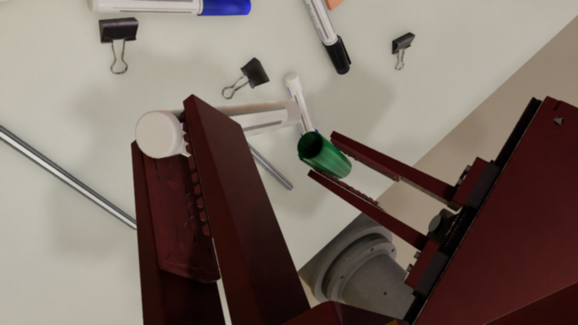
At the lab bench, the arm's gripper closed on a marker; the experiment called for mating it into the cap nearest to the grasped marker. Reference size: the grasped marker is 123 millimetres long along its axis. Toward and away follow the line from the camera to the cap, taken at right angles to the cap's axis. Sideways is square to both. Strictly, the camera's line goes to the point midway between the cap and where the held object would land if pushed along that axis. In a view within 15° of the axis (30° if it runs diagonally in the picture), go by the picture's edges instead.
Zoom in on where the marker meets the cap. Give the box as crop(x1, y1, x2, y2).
crop(180, 20, 360, 200)
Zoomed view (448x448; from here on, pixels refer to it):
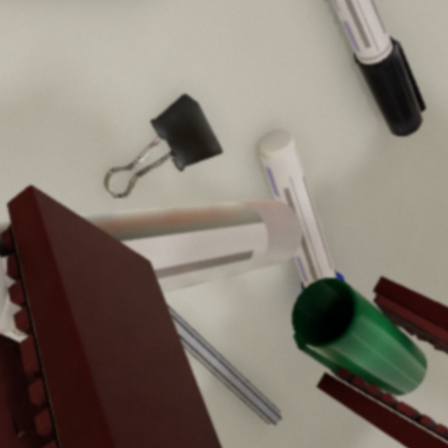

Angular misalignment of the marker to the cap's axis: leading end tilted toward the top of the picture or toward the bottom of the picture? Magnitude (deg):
up, 14°

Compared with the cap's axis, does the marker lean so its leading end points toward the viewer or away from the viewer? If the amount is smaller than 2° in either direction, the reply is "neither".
away

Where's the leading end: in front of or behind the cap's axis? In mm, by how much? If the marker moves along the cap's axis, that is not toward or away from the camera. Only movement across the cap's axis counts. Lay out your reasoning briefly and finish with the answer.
Leading end at (272, 232), cap at (324, 312)
Gap along the axis ≈ 18.7 mm
Pushed straight in, it lands at (312, 264)
Its miss has a component of 38.2 px away from the viewer
Scale that way ≈ 3.82 px/mm
Offset = 38.2 / 3.82 = 10.0 mm
Final answer: behind, 10.0 mm
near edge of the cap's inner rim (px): (346, 329)
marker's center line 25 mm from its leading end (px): (231, 238)
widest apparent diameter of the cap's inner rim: 67 px
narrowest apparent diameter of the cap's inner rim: 56 px
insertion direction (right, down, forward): [0.47, 0.29, 0.83]
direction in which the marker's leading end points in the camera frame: [0.31, -0.15, 0.94]
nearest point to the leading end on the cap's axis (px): (283, 282)
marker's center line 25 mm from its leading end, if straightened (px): (210, 182)
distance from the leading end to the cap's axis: 12.1 mm
